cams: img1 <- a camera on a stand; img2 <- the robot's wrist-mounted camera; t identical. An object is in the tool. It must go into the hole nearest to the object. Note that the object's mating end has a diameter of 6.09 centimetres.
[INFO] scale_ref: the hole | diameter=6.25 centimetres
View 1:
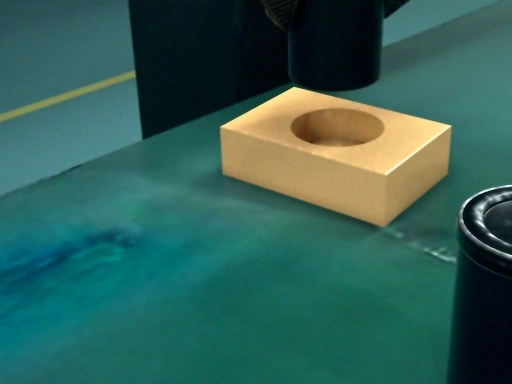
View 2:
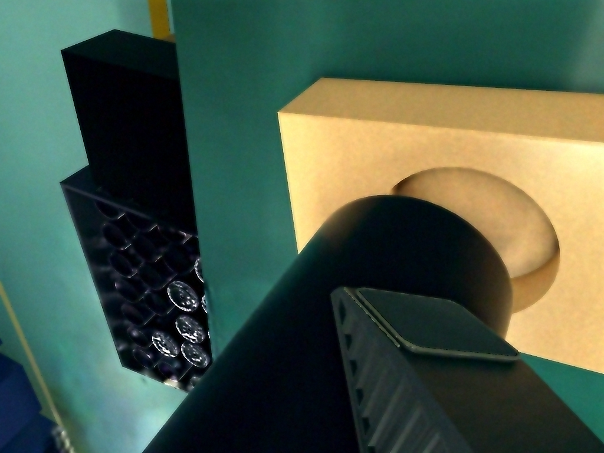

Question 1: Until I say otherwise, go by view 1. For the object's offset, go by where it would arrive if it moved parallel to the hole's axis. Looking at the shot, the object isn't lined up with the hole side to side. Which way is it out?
Left

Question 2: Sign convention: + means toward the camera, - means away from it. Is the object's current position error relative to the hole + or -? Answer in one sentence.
The error is -.

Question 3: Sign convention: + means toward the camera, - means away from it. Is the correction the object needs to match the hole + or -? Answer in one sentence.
The correction is +.
